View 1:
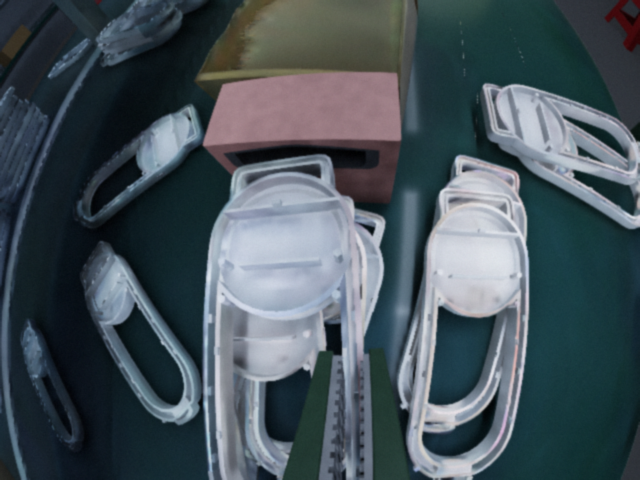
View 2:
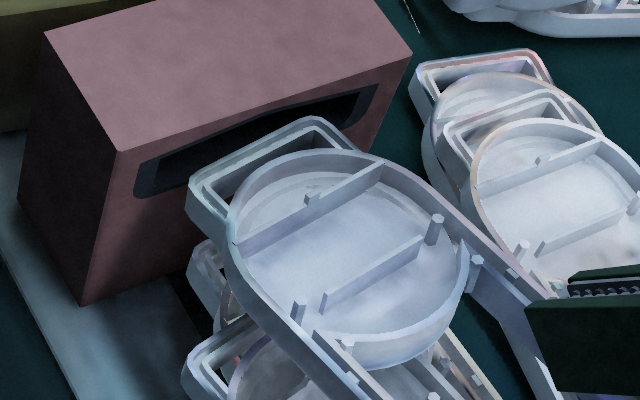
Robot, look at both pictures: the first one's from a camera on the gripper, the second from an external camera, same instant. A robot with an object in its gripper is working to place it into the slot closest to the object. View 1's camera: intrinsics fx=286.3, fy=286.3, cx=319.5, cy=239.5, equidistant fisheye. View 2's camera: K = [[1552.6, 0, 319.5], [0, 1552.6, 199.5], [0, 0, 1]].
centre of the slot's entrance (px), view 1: (298, 157)
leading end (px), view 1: (283, 165)
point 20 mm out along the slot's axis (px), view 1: (293, 194)
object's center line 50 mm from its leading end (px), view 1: (280, 265)
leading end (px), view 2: (247, 157)
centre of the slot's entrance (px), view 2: (259, 136)
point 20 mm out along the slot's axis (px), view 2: (296, 192)
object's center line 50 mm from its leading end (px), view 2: (371, 277)
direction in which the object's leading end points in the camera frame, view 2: [-0.66, -0.63, 0.42]
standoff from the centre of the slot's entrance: 5.0 mm
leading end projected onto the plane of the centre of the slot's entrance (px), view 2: (238, 143)
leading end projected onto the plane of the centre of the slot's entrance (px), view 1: (284, 156)
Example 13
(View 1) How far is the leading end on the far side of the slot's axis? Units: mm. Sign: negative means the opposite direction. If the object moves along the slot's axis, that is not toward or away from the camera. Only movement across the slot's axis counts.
1.8
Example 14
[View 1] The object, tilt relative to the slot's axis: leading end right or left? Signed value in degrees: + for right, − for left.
-6
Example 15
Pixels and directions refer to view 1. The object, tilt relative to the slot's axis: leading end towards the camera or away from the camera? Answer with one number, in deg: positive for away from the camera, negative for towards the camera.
10
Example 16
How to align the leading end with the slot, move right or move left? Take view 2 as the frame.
right
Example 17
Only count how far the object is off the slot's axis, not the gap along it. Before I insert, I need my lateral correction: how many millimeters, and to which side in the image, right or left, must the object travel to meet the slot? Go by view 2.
5.8 mm, right
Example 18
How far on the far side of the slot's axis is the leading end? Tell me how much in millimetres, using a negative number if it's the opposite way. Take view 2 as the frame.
-4.0
